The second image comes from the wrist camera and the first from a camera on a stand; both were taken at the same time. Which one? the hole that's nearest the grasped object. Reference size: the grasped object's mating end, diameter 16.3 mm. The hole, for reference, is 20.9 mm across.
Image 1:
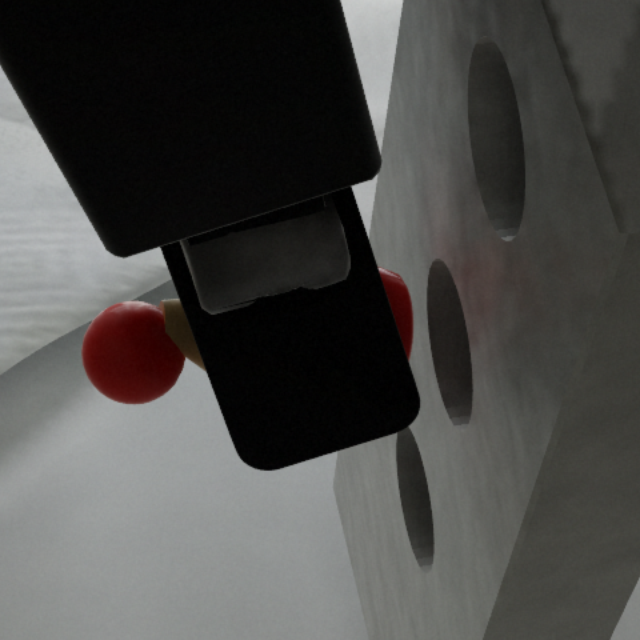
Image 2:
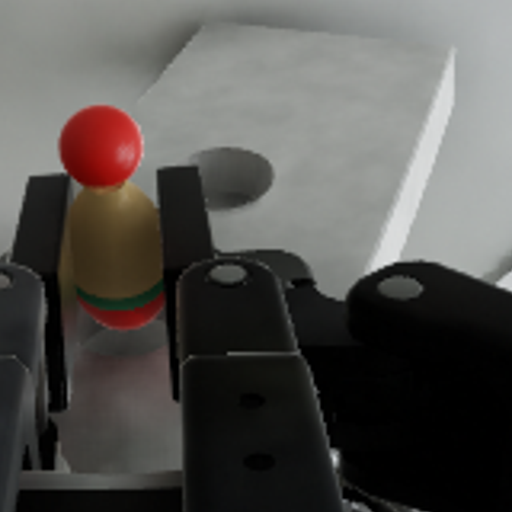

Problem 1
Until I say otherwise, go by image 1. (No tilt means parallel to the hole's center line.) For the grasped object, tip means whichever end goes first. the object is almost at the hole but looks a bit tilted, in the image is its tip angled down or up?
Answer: its tip is angled down.

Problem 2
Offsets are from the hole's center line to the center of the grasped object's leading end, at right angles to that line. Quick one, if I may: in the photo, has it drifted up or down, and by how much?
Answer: Up, 3.1 mm

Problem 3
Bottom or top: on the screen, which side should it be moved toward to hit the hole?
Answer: bottom

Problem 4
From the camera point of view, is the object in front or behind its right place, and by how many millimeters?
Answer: In front, 1.6 mm

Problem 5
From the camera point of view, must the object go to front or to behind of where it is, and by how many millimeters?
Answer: To behind, 1.6 mm

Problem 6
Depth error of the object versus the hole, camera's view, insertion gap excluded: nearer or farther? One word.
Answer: nearer

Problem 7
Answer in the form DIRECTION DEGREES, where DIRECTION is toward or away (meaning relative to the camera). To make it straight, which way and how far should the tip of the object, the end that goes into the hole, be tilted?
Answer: toward 4

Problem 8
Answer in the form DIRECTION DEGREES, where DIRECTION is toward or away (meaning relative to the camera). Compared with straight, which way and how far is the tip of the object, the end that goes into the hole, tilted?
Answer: away 4

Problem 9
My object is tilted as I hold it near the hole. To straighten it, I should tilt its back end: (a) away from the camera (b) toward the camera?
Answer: a
